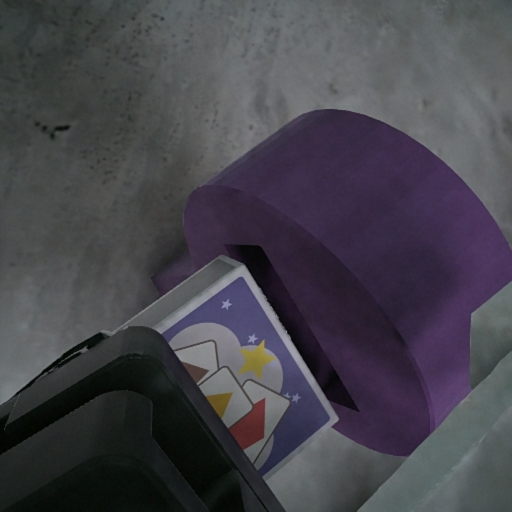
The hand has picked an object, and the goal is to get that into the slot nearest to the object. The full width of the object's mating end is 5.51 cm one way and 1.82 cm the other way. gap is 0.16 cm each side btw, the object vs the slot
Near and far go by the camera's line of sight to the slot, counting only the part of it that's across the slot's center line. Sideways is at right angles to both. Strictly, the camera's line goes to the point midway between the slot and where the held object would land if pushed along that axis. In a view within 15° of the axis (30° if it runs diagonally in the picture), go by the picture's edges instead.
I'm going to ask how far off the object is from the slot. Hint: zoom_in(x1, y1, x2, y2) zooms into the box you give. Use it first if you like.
zoom_in(140, 190, 420, 470)
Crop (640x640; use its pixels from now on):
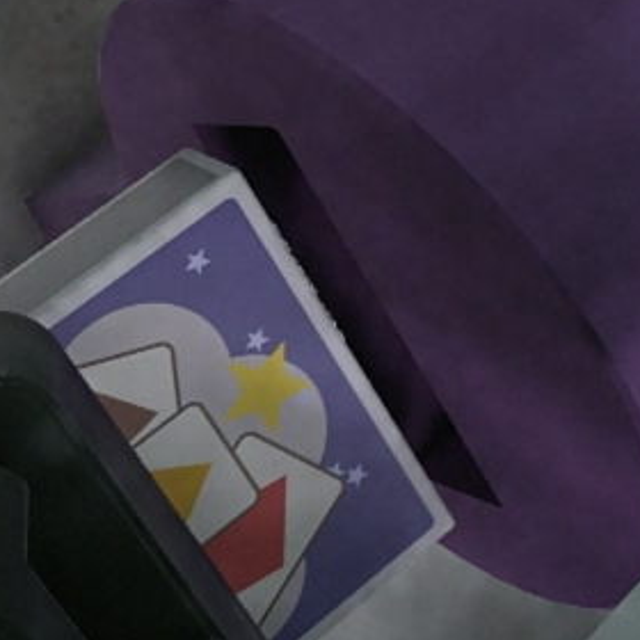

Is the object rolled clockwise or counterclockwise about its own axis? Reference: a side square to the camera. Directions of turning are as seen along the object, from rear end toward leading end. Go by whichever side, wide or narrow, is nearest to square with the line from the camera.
clockwise

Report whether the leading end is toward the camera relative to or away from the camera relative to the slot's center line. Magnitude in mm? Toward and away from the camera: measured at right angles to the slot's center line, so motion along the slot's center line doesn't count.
toward, 0.2 mm

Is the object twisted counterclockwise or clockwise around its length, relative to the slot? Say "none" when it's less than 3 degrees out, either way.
none

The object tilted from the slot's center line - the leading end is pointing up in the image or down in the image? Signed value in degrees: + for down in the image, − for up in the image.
5

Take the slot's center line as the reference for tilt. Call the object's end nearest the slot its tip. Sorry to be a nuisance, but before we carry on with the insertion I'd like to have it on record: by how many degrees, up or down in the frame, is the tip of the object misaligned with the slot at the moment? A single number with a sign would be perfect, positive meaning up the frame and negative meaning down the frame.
-5°

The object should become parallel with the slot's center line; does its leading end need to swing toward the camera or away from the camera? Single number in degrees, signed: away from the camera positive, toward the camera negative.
9

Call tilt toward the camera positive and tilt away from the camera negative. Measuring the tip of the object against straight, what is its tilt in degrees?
+9°
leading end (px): (325, 334)
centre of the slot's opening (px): (346, 316)
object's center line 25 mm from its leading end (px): (162, 459)
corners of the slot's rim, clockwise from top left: (189, 123), (275, 126), (504, 509), (404, 470)
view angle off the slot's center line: 69 degrees
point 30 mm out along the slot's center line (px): (168, 478)
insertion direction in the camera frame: [0.72, -0.58, 0.39]
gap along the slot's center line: 3.8 mm
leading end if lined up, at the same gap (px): (325, 335)
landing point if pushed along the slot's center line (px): (346, 315)
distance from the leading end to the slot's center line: 0.3 mm
